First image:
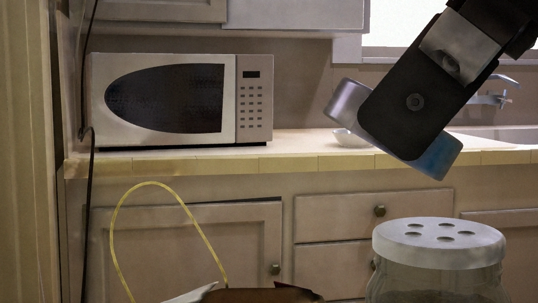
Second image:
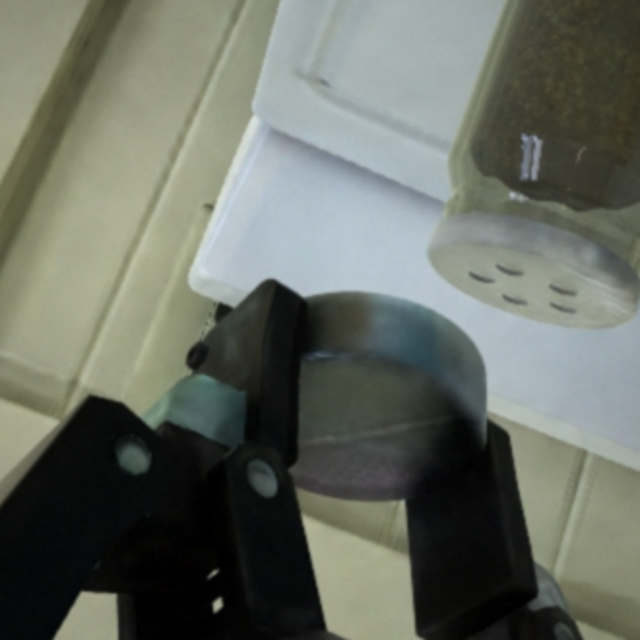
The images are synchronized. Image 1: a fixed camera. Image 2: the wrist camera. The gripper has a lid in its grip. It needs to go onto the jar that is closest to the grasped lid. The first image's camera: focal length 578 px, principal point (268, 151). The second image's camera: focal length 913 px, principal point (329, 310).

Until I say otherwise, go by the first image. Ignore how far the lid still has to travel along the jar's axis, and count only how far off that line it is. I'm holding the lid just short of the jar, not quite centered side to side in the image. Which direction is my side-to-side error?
Leftward.
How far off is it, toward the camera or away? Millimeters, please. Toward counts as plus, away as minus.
-15 mm
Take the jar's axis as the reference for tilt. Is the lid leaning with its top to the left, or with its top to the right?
Top to the right
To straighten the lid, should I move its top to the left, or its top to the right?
Top to the left
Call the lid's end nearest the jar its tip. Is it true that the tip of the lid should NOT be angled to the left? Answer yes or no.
yes
